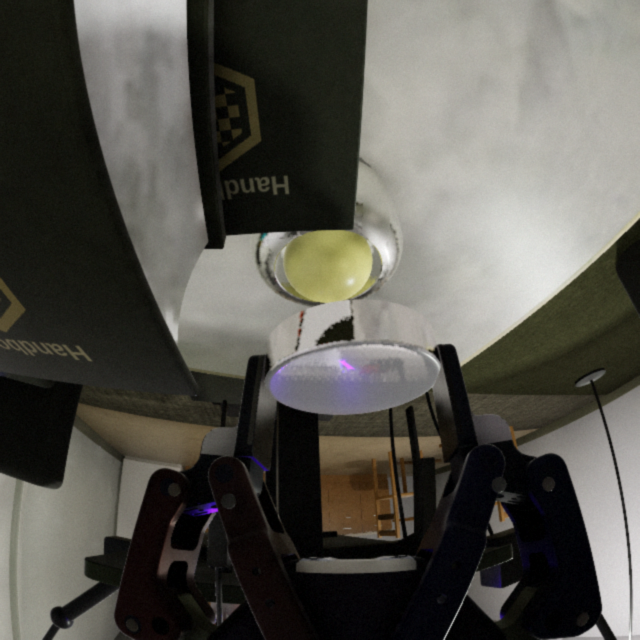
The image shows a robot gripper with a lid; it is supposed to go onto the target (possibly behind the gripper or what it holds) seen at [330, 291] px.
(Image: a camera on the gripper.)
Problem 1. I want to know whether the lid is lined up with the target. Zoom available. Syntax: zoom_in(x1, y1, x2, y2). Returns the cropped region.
zoom_in(220, 220, 500, 500)
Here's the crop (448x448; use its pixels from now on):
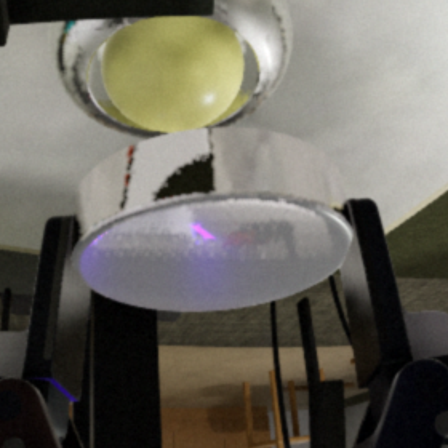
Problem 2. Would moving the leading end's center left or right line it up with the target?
Left
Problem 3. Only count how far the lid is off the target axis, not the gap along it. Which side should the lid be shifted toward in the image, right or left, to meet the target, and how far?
Left, 6.4 mm
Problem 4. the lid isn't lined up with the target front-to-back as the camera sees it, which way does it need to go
back, away from the camera
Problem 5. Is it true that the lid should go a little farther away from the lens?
Yes
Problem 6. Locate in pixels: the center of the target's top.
(176, 114)
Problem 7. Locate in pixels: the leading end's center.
(209, 210)
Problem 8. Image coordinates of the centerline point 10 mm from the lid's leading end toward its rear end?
(212, 248)
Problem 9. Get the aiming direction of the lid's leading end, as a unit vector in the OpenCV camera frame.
[-0.03, -0.82, 0.57]
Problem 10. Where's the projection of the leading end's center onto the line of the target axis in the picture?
(183, 218)
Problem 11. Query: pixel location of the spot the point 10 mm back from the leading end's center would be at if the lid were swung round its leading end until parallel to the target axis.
(213, 248)
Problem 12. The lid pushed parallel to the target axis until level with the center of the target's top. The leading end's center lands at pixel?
(198, 105)
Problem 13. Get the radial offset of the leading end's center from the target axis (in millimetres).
6.9
